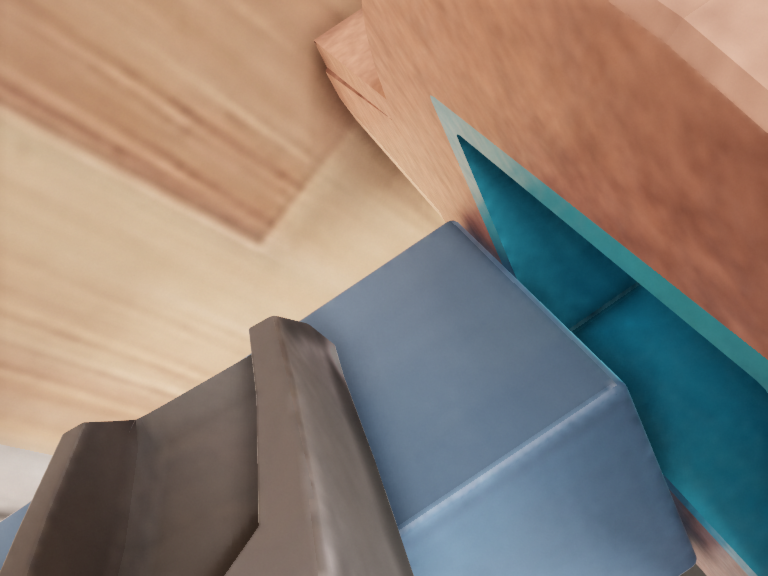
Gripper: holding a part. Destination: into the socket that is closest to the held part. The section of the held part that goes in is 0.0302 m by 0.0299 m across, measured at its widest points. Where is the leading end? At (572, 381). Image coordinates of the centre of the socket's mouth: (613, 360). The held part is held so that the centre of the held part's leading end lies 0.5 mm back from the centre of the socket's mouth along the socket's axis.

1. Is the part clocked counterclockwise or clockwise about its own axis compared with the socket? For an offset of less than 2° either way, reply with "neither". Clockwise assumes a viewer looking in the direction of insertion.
counterclockwise
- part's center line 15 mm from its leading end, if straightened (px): (451, 465)
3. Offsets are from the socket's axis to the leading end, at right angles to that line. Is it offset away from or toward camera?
Away
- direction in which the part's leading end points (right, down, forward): [0.83, -0.56, 0.01]
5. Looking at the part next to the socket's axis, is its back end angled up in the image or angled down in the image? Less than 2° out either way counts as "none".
none
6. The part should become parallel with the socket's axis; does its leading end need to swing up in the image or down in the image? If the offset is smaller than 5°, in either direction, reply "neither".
neither
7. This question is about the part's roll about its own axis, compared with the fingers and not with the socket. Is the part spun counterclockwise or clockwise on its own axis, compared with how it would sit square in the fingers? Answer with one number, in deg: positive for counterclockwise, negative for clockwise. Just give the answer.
6
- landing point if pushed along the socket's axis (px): (576, 378)
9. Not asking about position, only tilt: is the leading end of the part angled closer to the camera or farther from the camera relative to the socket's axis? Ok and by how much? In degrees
1° closer
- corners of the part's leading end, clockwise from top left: (453, 214), (628, 380), (701, 563), (541, 381)
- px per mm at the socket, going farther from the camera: 3.0
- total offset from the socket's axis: 1.77 cm
